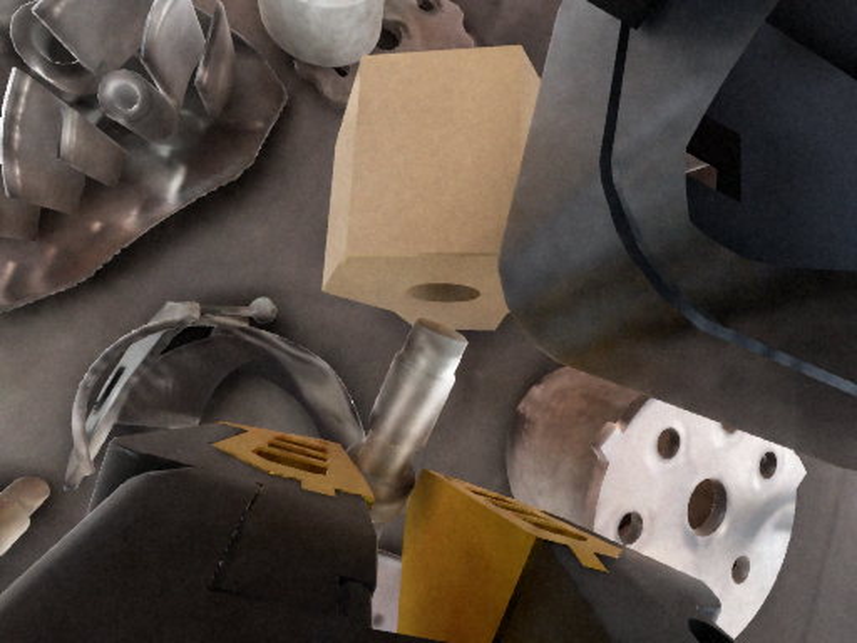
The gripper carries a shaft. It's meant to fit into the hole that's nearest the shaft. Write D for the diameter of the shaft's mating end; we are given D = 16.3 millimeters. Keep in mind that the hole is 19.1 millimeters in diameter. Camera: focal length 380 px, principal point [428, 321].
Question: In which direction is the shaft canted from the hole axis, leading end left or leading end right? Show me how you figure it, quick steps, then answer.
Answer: Leading end at [442, 329]
30 mm back along its center line: [395, 434]
If it were straight, that would be at [437, 457]
The difference has a component of 45.2 px left
At about 4.1 px/mm, that's 45.2 / 4.1 = 11.0 mm
Its back end leans asin(11.0 / 30) = 22° that way, so its leading end points right
=> Right
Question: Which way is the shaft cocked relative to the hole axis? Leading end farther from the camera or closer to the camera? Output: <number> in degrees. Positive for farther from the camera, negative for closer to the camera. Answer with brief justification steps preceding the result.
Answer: If it were straight, the shaft would be seen about 81° from end-on
It's seen about 99° from end-on
Its back end leans 99 - 81 = 18° farther from the camera, so its leading end points closer to the camera
=> -18
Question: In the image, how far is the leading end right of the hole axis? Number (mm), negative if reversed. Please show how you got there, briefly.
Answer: Leading end at [442, 329], hole at [443, 293]
Gap along the axis ≈ 9.4 mm
Pushed straight in, it lands at [443, 291]
Its miss has a component of 0.7 px right
Scale that way ≈ 3.99 px/mm
Offset = 0.7 / 3.99 = 0.2 mm
=> +0.2
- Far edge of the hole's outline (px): [442, 302]
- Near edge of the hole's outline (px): [443, 283]
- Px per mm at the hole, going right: 4.0
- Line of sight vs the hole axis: 76°
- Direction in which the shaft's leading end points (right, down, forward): [0.40, -0.90, -0.16]
